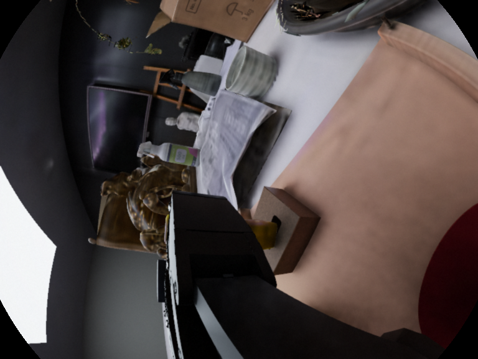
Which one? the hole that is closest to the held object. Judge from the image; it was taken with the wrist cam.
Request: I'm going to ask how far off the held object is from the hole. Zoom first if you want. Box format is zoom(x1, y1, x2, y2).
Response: zoom(230, 190, 330, 290)
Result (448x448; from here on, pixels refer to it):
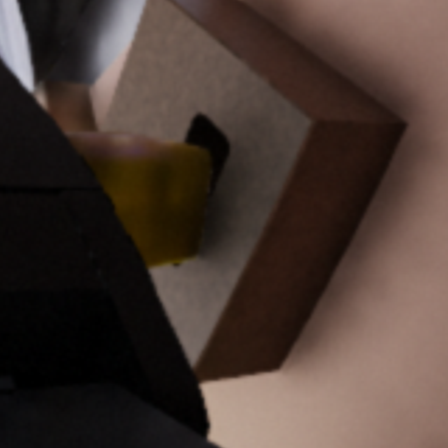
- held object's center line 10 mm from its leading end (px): (153,203)
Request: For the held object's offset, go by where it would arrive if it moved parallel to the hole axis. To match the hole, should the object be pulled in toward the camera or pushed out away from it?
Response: Pushed out
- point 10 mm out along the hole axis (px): (145,190)
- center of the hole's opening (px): (187,191)
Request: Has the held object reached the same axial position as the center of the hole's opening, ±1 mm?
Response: yes
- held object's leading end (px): (198,202)
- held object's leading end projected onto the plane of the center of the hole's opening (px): (201,202)
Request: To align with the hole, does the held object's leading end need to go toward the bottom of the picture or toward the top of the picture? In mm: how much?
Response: 2 mm up
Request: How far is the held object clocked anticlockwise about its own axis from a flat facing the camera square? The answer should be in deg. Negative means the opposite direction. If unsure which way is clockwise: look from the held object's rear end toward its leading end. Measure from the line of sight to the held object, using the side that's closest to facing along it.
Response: -13
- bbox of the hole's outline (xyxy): [147, 107, 233, 272]
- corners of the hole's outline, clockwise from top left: (197,107), (233,143), (177,272), (147,231)
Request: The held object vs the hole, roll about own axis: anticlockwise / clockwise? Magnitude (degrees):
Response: 22° anticlockwise
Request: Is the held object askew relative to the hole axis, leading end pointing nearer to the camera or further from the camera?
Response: nearer
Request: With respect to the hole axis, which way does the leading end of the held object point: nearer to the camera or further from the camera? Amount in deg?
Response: 3° nearer
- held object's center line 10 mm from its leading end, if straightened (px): (155,202)
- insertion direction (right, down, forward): [0.90, 0.16, 0.40]
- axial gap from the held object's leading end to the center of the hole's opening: 1 mm
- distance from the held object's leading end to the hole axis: 5 mm
